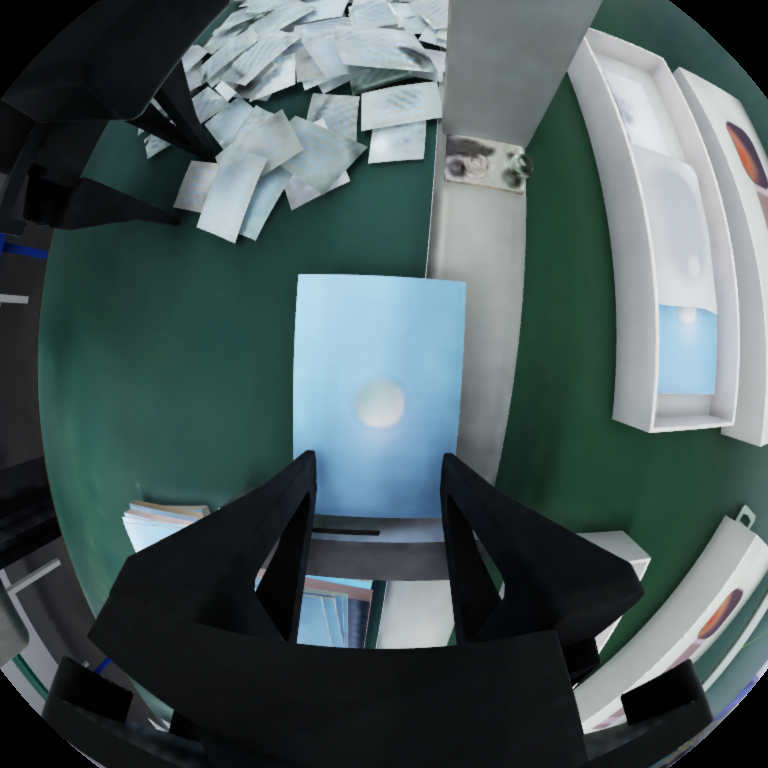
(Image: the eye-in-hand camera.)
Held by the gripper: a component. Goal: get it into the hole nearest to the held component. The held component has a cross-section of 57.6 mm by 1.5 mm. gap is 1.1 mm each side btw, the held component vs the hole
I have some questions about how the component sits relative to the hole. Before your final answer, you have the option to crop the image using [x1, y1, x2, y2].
[160, 130, 600, 570]
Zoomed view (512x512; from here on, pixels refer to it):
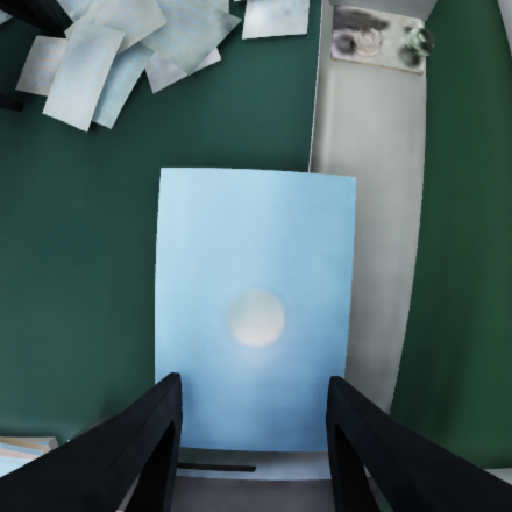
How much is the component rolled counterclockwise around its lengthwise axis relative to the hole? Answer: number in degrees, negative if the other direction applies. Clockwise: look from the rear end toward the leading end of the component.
6.7
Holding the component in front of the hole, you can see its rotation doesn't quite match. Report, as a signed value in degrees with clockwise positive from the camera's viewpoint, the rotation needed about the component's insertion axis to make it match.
+6.7 degrees
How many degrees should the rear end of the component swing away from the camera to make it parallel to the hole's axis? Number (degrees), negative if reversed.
1.1
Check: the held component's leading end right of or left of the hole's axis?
right
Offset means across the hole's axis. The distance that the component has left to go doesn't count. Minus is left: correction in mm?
-27.0 mm
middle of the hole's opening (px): (163, 464)
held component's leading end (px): (246, 450)
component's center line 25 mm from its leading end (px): (249, 377)
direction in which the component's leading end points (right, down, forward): [-0.05, 0.99, 0.10]
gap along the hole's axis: 3.9 mm
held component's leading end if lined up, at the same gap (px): (162, 453)
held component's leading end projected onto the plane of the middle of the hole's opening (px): (247, 460)
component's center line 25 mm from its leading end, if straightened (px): (242, 377)
